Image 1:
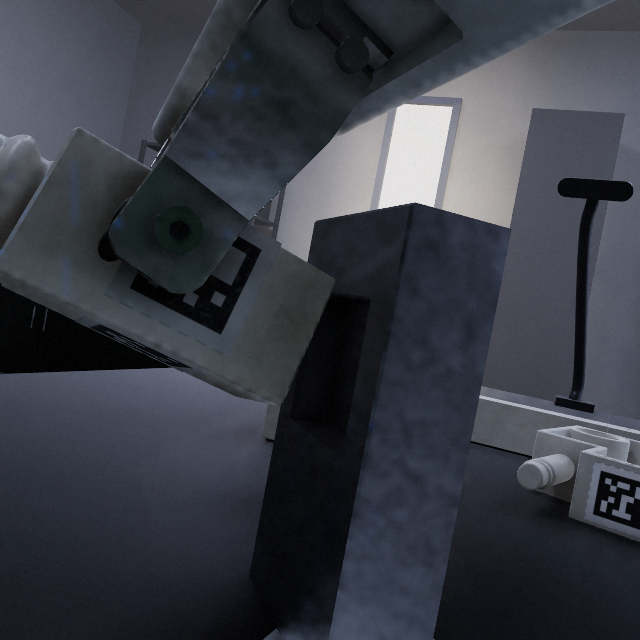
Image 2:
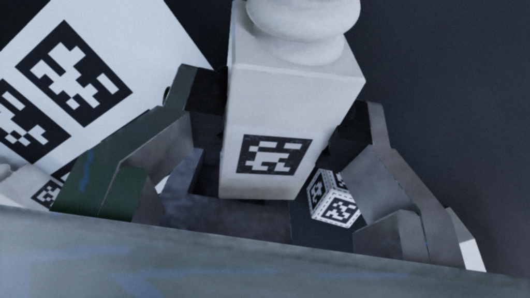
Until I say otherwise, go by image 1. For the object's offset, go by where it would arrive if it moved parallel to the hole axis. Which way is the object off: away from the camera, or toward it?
away

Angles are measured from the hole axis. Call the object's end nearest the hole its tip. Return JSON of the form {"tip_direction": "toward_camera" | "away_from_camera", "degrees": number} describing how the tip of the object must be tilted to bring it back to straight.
{"tip_direction": "toward_camera", "degrees": 2}

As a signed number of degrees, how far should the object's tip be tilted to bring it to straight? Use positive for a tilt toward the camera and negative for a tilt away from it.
+2°

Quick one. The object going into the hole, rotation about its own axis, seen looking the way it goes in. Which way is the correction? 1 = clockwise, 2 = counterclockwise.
1

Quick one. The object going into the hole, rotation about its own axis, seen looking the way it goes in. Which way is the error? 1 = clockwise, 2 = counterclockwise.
2

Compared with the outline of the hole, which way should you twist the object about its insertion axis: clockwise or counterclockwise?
Twist it clockwise.

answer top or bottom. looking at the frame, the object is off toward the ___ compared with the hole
top

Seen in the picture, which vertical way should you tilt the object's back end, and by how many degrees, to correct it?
Down, 18°

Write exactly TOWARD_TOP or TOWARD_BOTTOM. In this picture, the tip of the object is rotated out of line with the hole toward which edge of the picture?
TOWARD_BOTTOM

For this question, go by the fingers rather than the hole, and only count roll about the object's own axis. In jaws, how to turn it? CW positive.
+9°

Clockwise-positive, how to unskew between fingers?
+9°

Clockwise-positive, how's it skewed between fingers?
-9°
